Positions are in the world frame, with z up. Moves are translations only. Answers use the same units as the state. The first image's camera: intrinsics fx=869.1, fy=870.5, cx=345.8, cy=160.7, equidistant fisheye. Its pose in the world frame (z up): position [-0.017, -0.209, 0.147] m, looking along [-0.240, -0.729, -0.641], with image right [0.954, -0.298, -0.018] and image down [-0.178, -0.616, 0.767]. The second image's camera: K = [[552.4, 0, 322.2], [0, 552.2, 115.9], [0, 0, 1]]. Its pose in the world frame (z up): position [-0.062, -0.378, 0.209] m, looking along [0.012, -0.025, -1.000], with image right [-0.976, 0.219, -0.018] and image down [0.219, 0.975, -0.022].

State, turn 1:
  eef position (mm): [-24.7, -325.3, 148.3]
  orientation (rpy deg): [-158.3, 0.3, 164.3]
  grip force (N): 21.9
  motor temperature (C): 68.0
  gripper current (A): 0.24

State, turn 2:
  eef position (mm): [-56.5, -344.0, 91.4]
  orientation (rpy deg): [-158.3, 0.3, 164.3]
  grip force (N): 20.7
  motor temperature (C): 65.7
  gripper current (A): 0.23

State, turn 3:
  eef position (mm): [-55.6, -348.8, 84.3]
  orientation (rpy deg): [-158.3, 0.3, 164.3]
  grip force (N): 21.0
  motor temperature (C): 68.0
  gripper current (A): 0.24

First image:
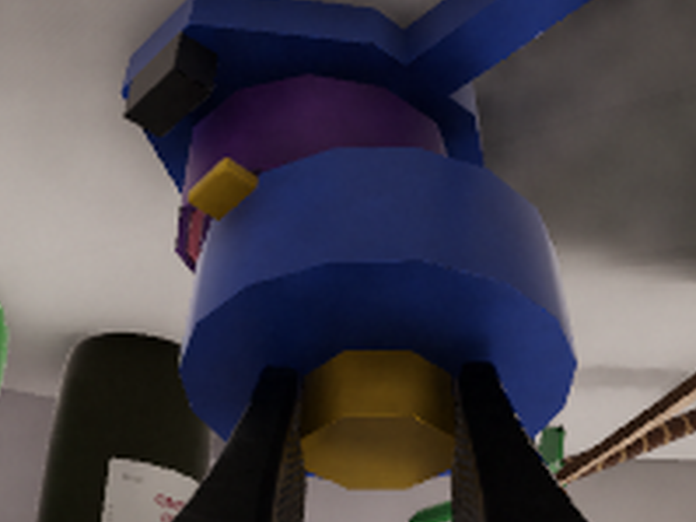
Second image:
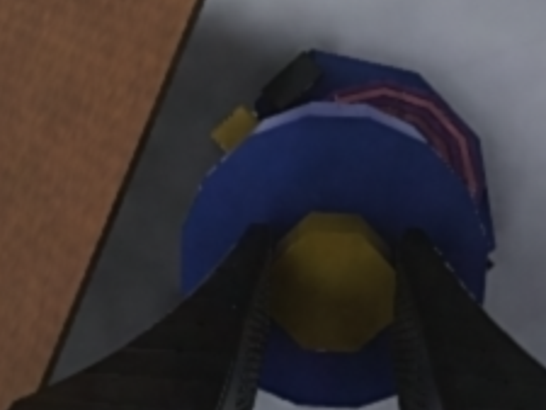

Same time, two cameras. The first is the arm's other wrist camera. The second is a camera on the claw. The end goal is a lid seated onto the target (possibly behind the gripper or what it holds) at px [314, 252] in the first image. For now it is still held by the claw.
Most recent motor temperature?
68.0 C
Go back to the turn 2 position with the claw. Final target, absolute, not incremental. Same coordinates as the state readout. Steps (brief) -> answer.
Now at [-55.6, -348.8, 84.3]
Move by [-0.9, 4.8, 7.1]
x: -55.6 - 0.9 = -56.5
y: -348.8 + 4.8 = -344.0
z: 84.3 + 7.1 = 91.4
Answer: [-56.5, -344.0, 91.4]
